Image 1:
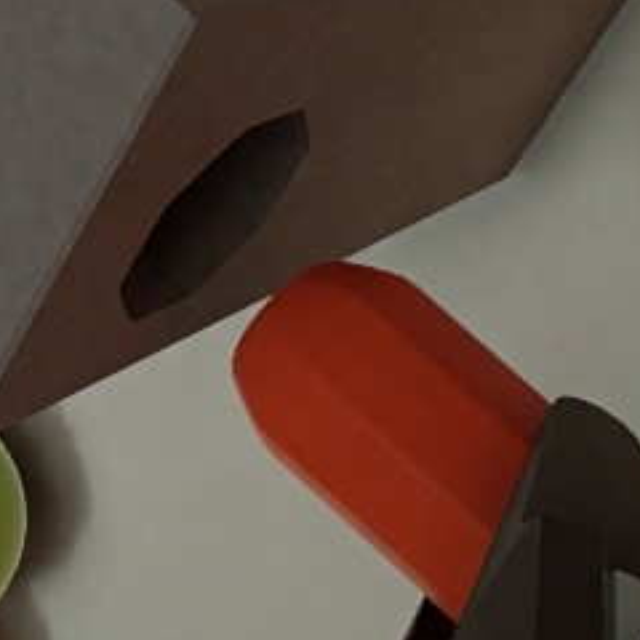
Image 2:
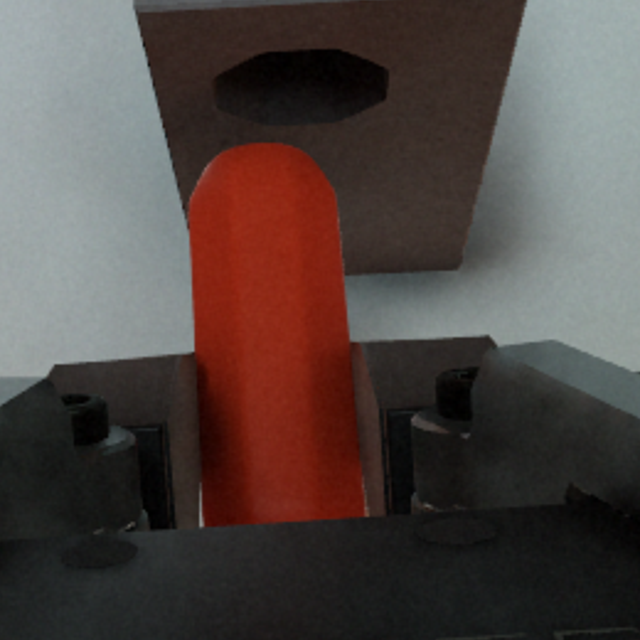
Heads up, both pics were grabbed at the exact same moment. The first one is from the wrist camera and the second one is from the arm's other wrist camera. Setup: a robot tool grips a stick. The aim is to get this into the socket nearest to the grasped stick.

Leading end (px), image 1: [283, 316]
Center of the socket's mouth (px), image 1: [217, 216]
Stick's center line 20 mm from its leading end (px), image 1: [457, 472]
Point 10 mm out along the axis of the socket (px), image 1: [308, 294]
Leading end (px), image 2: [259, 163]
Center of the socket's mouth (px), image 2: [300, 89]
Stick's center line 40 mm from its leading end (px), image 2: [282, 489]
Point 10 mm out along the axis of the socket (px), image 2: [304, 165]
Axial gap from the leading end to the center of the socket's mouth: 8.1 mm
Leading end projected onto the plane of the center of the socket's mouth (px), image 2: [257, 103]
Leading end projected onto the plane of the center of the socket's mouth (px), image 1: [212, 254]
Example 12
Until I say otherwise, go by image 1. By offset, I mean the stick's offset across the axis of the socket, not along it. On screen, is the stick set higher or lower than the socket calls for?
lower
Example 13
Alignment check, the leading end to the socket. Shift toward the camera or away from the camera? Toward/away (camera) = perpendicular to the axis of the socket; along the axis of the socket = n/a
Toward
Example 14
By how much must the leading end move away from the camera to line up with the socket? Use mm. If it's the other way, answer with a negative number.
-5.9
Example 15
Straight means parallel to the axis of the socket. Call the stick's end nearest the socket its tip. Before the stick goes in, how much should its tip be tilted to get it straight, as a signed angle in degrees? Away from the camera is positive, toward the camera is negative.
-4°
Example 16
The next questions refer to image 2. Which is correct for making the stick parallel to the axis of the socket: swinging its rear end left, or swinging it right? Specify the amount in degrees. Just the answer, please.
Left, 1 degree
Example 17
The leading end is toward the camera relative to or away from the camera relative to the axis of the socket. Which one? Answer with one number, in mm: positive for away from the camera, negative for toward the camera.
3.5
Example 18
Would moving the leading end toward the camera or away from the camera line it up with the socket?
Toward
